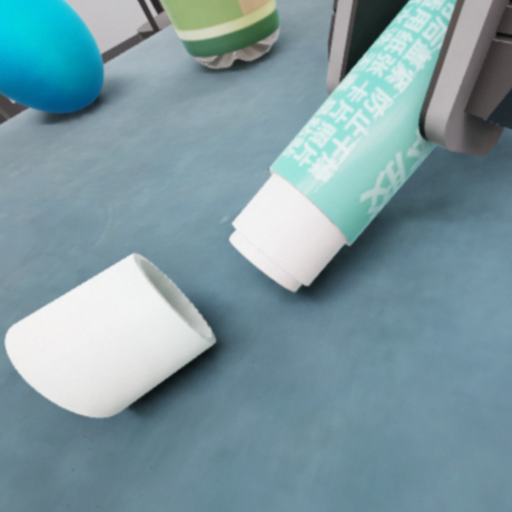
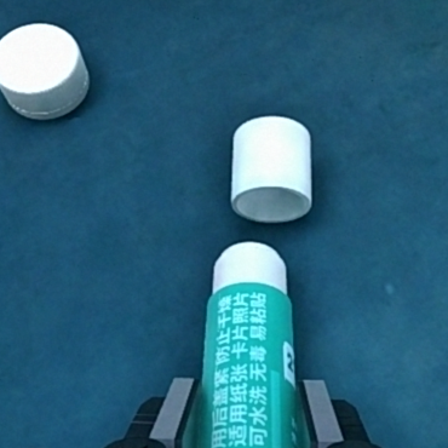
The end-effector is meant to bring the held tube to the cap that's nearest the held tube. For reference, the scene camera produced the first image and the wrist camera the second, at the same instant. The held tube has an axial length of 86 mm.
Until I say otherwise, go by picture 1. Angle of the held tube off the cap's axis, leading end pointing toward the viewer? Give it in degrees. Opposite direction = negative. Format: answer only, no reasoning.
-12
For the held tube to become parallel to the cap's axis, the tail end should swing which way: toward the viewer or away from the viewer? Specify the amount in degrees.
Away, 12 degrees
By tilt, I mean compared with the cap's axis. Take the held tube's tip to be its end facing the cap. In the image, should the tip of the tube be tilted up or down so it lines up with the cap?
up
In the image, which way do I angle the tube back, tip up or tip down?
Tip up
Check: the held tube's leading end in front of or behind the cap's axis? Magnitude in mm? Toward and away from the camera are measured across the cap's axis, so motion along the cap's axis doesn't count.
In front, 4.6 mm
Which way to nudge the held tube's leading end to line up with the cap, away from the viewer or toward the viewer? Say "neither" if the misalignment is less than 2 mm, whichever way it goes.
Away
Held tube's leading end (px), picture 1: (263, 266)
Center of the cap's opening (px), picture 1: (178, 299)
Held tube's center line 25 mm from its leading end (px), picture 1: (333, 183)
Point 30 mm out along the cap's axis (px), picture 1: (286, 228)
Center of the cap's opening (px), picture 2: (271, 205)
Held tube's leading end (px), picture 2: (250, 262)
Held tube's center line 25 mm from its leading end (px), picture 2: (249, 331)
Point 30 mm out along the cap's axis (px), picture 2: (270, 295)
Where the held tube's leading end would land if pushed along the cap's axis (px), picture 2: (251, 205)
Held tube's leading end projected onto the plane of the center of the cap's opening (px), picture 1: (189, 317)
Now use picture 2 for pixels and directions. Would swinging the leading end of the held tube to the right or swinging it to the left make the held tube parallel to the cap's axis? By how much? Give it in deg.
Right, 1 degree
